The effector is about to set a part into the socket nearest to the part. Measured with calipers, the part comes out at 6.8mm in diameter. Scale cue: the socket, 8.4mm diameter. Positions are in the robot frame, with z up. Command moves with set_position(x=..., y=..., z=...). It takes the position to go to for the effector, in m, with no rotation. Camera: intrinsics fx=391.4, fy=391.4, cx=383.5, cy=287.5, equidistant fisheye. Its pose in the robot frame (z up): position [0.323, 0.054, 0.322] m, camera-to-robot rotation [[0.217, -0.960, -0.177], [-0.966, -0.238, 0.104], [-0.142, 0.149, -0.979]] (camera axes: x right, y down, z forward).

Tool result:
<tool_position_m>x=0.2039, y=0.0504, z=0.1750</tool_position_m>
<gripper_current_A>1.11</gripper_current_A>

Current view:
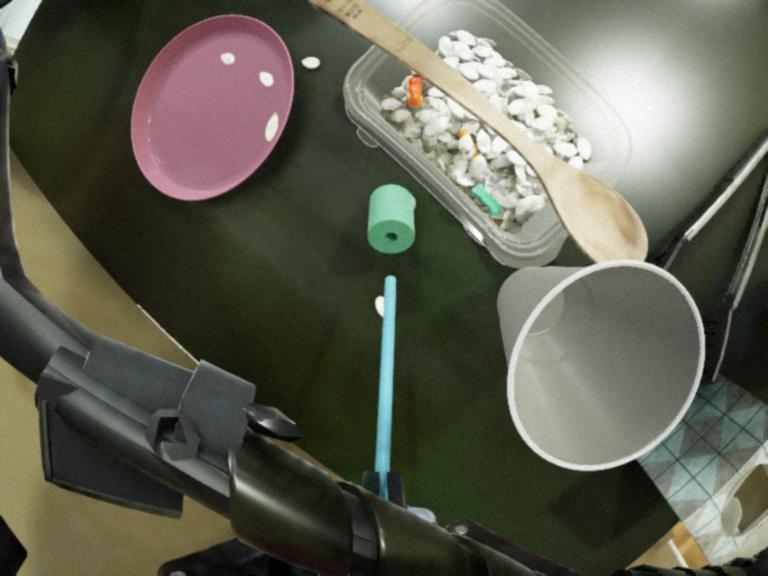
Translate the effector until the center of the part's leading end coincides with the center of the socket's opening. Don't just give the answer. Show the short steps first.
Now at x=0.2039, y=0.0504, z=0.1750
Move by x=0.0239, y=0.0075, z=-0.0184
x: 0.2039 + 0.0239 = 0.2278
y: 0.0504 + 0.0075 = 0.0579
z: 0.1750 - 0.0184 = 0.1566
So: set_position(x=0.2278, y=0.0579, z=0.1566)
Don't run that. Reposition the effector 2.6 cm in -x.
set_position(x=0.1779, y=0.0504, z=0.1750)
